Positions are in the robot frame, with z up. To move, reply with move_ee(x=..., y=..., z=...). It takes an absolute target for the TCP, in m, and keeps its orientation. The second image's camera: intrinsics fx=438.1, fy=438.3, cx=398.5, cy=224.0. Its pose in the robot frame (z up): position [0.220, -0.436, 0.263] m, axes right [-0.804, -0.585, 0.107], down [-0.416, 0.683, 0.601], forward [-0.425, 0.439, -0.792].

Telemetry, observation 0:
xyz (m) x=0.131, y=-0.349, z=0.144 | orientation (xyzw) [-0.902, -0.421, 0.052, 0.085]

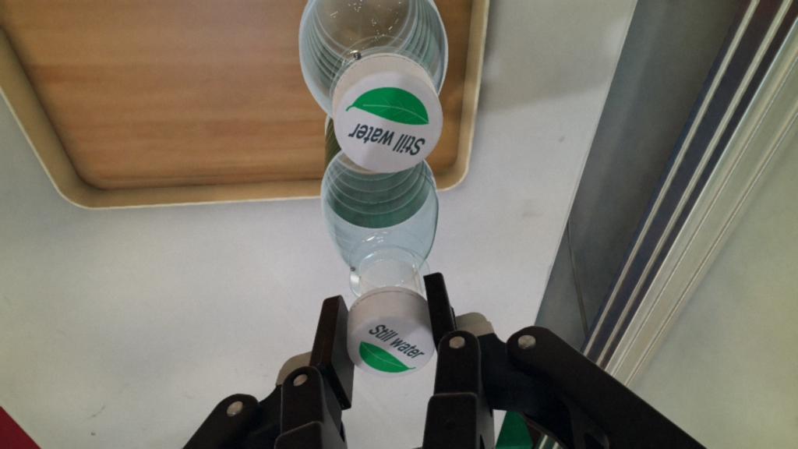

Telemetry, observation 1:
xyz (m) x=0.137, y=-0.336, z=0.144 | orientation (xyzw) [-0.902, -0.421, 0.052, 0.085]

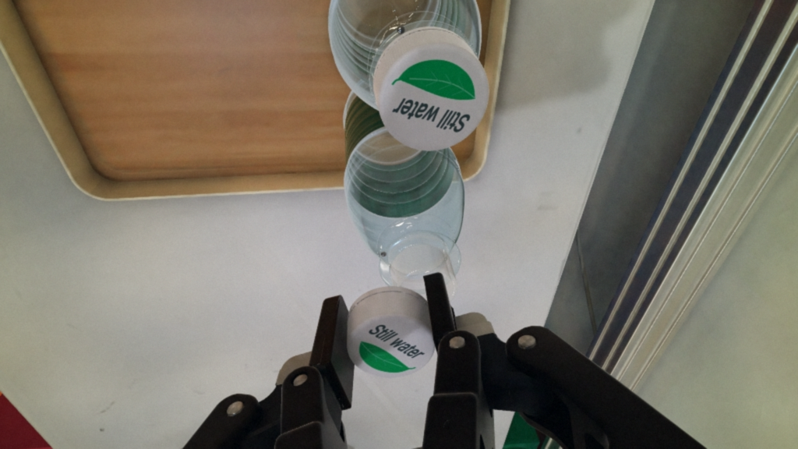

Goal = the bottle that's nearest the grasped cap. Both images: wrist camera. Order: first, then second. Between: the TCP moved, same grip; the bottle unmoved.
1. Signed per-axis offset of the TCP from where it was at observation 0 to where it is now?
x=0.006, y=0.013, z=0.000
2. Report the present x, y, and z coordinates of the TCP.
x=0.137, y=-0.336, z=0.144
